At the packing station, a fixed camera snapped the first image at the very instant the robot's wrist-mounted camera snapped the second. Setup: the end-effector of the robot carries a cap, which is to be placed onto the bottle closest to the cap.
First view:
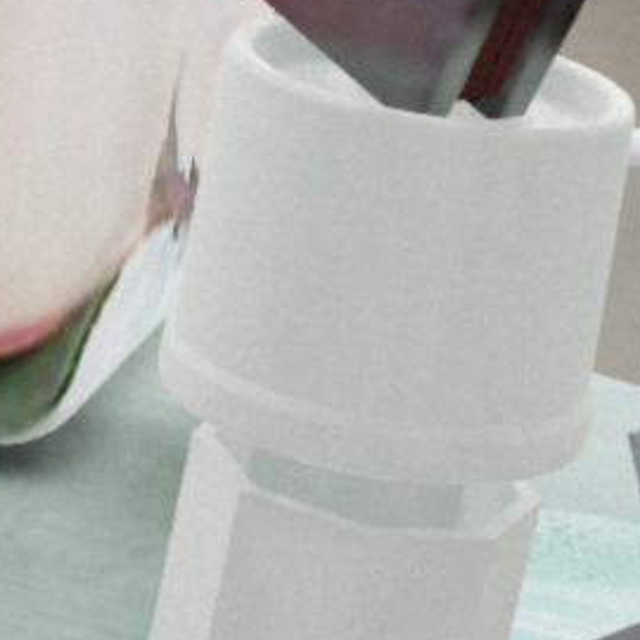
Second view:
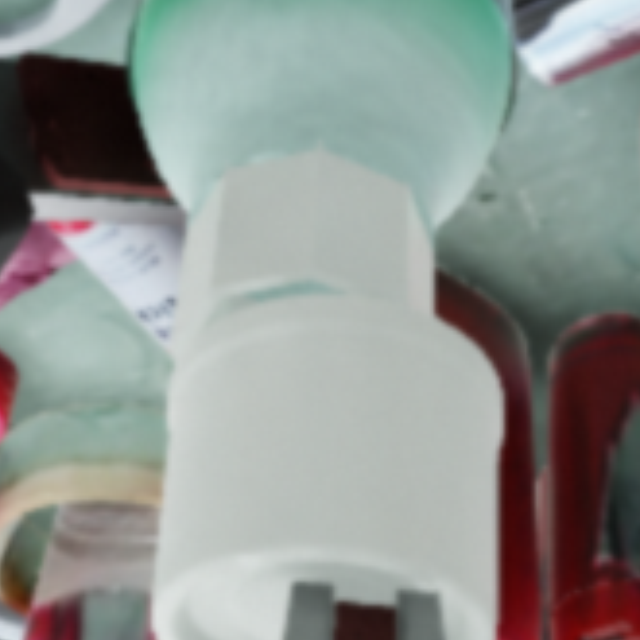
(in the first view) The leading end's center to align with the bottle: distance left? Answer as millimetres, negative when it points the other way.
-0.6
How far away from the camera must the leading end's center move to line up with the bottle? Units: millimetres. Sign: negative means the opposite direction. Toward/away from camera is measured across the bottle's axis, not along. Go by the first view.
3.9
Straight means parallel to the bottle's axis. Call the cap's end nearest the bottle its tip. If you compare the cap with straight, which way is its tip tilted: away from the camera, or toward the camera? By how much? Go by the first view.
Toward the camera, 3 degrees
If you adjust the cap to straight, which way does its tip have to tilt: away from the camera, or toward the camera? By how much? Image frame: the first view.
Away from the camera, 3 degrees
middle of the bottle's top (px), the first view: (367, 464)
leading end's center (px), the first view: (369, 415)
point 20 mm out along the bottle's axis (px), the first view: (424, 210)
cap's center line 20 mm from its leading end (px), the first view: (416, 150)
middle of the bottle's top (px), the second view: (302, 363)
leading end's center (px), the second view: (336, 393)
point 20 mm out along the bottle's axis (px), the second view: (291, 531)
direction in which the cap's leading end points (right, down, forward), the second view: [0.04, -0.81, 0.59]
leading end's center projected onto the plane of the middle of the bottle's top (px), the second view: (338, 351)
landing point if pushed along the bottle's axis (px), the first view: (354, 482)
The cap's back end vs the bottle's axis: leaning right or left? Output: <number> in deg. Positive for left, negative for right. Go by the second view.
1
